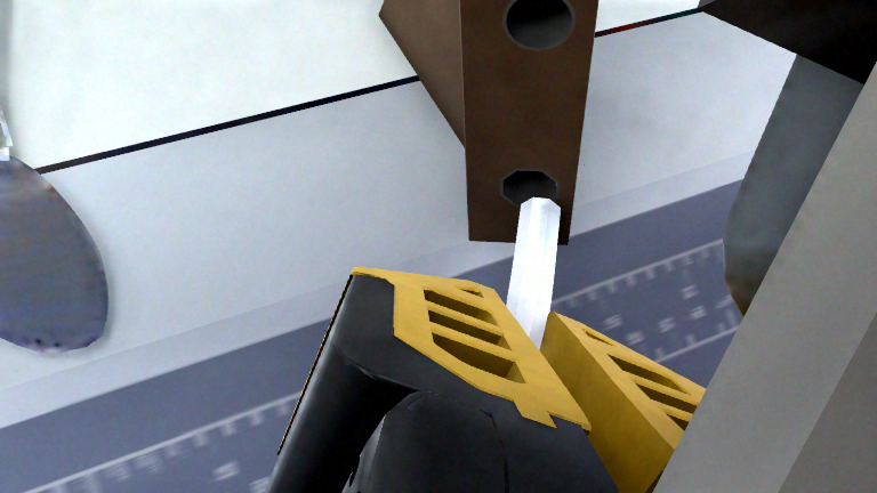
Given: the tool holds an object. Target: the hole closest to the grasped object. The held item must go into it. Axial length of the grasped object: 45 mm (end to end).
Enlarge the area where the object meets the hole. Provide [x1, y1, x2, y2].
[390, 70, 620, 300]
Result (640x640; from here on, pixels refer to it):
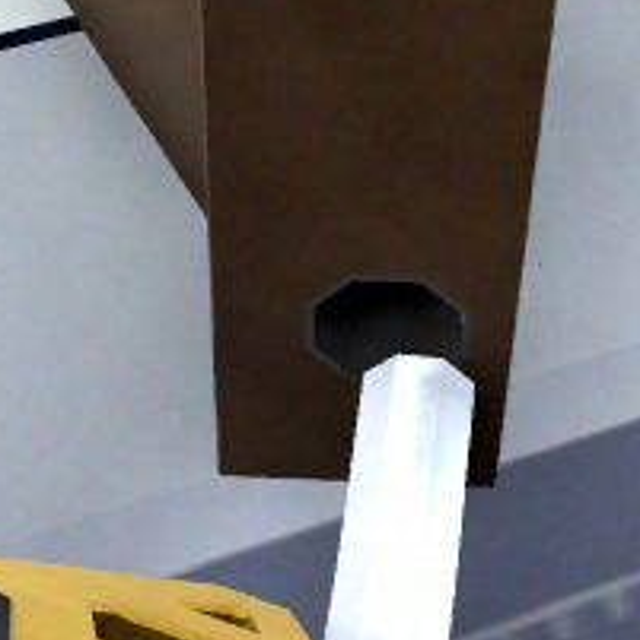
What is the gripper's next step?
Swing the object's back end 6° to the right, pivoting on its leading end. Move the object 2 mm to the left and 2 mm toward the viewer. Then slide it straight in.
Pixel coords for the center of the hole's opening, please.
[387, 331]
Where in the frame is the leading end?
[418, 392]
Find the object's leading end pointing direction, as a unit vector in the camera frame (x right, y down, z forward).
[0.21, -0.78, 0.59]
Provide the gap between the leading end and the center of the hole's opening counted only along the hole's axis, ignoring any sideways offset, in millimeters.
4 mm
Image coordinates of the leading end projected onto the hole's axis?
[385, 374]
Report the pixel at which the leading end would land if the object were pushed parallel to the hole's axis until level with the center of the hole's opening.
[419, 349]
